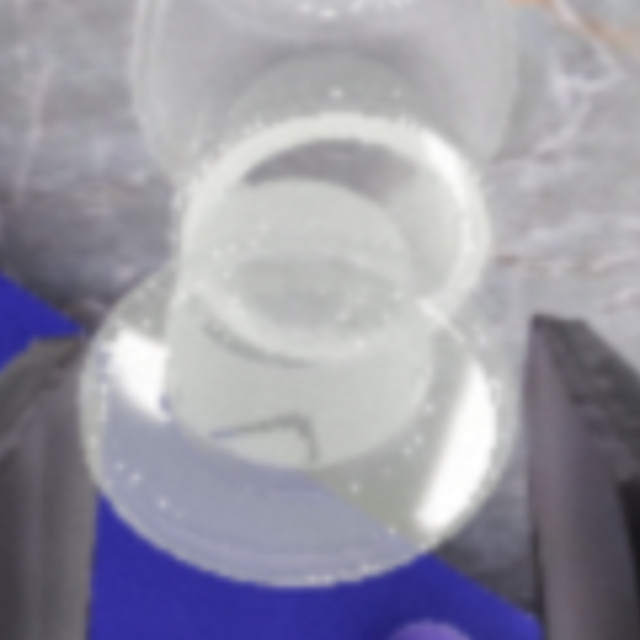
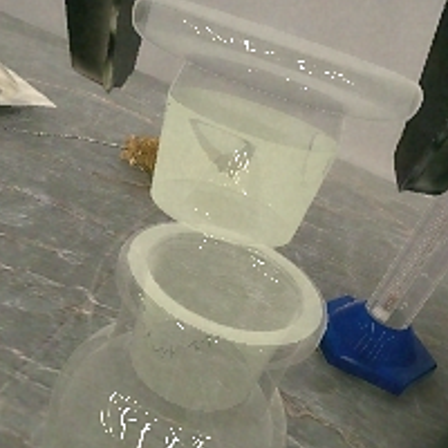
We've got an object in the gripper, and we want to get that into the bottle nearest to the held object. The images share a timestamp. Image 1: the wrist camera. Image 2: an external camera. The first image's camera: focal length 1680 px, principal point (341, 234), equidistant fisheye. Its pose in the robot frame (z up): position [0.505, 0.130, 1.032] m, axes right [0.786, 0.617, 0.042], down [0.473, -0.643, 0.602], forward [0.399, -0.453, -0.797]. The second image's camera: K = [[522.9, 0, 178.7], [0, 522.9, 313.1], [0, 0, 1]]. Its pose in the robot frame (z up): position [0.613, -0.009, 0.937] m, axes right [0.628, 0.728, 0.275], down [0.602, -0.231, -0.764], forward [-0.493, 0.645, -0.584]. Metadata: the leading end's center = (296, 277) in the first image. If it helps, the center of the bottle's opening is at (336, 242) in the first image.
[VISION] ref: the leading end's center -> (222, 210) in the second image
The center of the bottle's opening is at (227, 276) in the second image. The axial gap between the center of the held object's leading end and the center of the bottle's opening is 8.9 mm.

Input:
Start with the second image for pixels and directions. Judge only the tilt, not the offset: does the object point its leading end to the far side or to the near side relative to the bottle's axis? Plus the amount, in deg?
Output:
Near side, 4 degrees
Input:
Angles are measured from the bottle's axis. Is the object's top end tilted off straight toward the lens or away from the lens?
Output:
Away from the lens, 4 degrees.
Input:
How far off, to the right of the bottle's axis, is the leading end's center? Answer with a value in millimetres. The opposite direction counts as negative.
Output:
-4.4
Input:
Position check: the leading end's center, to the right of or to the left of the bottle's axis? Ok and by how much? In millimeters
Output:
Left, 4.4 mm
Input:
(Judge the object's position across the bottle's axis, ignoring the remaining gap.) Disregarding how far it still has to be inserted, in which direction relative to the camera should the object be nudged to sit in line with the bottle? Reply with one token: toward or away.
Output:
toward
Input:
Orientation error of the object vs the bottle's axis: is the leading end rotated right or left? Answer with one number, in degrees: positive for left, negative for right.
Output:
-1
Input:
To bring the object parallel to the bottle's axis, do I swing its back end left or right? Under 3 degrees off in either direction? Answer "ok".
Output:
ok
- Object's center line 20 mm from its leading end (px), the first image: (297, 406)
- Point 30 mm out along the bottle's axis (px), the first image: (349, 448)
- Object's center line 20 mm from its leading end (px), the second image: (271, 71)
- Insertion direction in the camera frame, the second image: [-0.27, 0.76, 0.58]
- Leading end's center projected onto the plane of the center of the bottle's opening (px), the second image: (204, 259)
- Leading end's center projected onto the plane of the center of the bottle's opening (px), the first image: (294, 222)
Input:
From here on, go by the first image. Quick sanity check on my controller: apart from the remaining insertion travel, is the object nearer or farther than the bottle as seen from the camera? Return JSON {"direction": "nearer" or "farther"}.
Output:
{"direction": "nearer"}
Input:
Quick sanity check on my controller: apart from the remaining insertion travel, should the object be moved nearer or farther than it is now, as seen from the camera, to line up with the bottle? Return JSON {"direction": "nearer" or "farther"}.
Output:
{"direction": "farther"}
